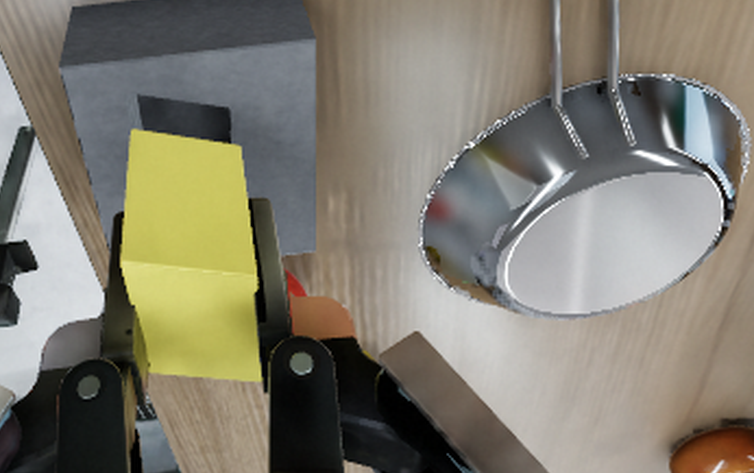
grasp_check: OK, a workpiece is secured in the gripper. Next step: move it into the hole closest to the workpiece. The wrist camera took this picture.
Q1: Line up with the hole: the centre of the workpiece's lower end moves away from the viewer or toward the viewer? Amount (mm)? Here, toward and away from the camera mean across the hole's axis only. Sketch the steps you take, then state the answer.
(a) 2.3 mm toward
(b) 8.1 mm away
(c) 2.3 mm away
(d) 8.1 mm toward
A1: Leading end at (194, 191), hole at (185, 153)
Gap along the axis ≈ 23.5 mm
Pushed straight in, it lands at (190, 133)
Its miss has a component of 20.4 px toward the viewer
Scale that way ≈ 2.51 px/mm
Offset = 20.4 / 2.51 = 8.1 mm
Final answer: b
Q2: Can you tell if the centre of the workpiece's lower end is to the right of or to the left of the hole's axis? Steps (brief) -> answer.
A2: Leading end at (194, 191), hole at (185, 153)
Gap along the axis ≈ 23.5 mm
Pushed straight in, it lands at (190, 133)
Its miss has a component of 6.6 px to the right
Scale that way ≈ 3.35 px/mm
Offset = 6.6 / 3.35 = 2.0 mm
Final answer: right
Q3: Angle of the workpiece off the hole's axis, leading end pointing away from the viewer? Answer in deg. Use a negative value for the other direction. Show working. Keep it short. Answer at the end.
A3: Leading end at (194, 191)
30 mm back along its center line: (198, 287)
If it were straight, that would be at (200, 288)
The difference has a component of 0.4 px toward the viewer
At about 2.76 px/mm, that's 0.4 / 2.76 = 0.1 mm
Its tail end leans asin(0.1 / 30) = 0° that way
Final answer: 0
